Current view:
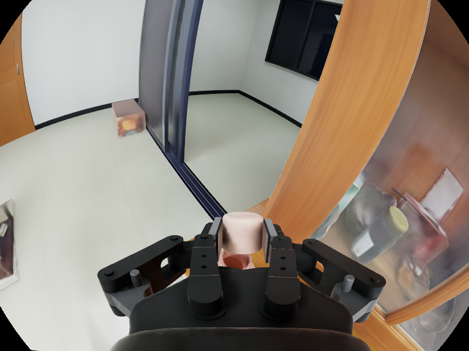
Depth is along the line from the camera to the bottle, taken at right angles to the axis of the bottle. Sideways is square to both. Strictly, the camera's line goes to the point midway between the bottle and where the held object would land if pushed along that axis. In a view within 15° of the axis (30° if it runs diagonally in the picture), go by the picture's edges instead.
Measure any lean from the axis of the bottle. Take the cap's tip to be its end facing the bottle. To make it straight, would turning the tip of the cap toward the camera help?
No
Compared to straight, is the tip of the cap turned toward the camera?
Yes
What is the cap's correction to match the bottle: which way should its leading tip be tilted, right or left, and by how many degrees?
Left, 23 degrees
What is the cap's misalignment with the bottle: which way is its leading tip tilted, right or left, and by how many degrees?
Right, 23 degrees
